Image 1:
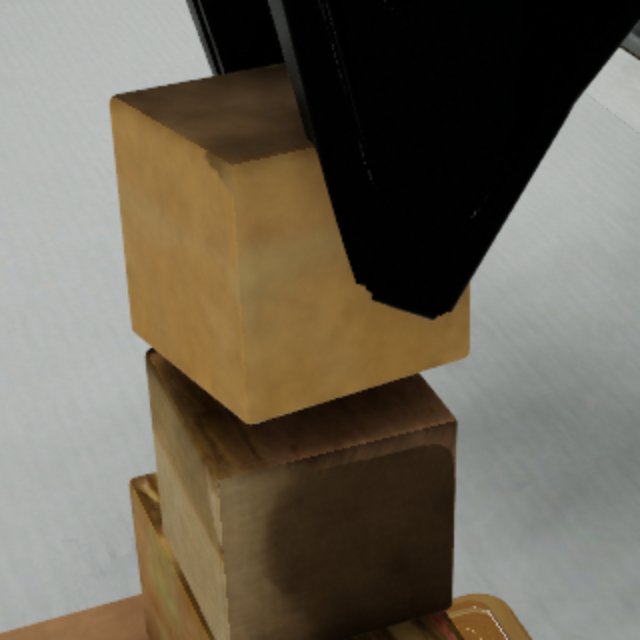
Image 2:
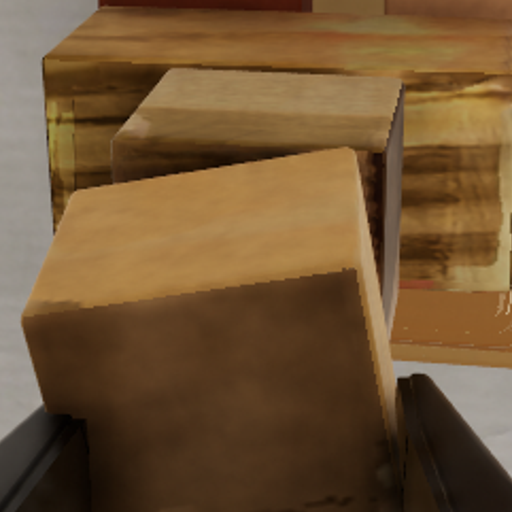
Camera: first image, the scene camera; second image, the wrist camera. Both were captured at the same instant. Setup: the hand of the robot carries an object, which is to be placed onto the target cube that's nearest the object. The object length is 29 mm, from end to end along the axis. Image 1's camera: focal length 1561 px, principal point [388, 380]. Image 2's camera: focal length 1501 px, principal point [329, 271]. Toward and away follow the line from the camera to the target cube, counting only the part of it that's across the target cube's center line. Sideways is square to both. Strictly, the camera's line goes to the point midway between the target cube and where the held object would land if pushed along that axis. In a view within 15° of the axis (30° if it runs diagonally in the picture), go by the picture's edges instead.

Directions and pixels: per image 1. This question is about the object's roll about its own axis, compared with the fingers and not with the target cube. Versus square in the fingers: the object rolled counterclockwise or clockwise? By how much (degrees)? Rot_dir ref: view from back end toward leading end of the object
Counterclockwise, 9.3°

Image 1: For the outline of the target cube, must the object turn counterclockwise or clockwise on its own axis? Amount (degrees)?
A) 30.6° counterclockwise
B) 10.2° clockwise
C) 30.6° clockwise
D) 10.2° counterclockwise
B

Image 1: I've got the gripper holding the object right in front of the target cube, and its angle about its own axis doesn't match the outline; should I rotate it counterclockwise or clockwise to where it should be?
Rotate it 10.2° clockwise.

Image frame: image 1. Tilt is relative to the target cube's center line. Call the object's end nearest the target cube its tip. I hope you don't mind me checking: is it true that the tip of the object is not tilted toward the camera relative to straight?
No

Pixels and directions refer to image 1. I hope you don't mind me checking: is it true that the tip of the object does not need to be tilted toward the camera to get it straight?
Yes

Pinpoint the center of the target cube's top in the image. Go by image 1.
[295, 380]

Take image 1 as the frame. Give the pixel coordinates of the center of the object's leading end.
[297, 346]

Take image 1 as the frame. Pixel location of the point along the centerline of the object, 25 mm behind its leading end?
[287, 137]

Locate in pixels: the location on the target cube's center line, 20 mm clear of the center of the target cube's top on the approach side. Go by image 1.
[288, 228]

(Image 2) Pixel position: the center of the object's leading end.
[238, 295]

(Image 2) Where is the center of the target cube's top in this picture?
[247, 274]

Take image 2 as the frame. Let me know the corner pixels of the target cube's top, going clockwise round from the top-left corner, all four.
[106, 136], [388, 149], [380, 405], [118, 388]

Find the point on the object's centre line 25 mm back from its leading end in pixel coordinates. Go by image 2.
[224, 416]

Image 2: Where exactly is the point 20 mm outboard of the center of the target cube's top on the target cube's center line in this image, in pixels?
[213, 354]

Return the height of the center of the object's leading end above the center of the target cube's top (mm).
4.7 mm

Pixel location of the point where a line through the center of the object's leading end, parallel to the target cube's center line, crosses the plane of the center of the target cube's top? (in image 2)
[246, 277]

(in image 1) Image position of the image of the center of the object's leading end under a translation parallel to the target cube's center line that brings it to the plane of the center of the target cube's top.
[299, 380]
